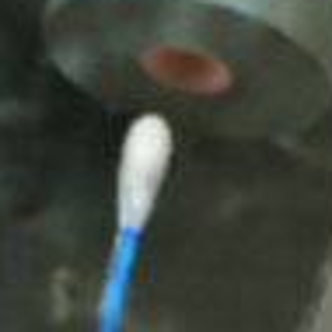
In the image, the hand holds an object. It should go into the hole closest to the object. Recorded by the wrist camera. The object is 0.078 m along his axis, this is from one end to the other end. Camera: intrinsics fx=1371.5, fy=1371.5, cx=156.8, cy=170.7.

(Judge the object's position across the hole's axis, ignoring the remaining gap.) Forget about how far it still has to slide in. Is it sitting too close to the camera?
No

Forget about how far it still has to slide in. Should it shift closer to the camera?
Yes

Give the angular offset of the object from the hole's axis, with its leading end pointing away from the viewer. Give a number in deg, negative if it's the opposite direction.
9

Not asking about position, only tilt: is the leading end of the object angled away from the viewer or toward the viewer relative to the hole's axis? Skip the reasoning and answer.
away

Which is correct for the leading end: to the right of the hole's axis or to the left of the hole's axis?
left
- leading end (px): (153, 119)
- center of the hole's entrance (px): (186, 69)
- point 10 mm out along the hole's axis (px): (167, 140)
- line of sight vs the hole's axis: 64 deg
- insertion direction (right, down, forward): [0.24, -0.90, 0.37]
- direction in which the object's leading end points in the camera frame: [0.18, -0.84, 0.50]
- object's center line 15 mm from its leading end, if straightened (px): (125, 226)
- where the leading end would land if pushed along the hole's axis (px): (164, 79)
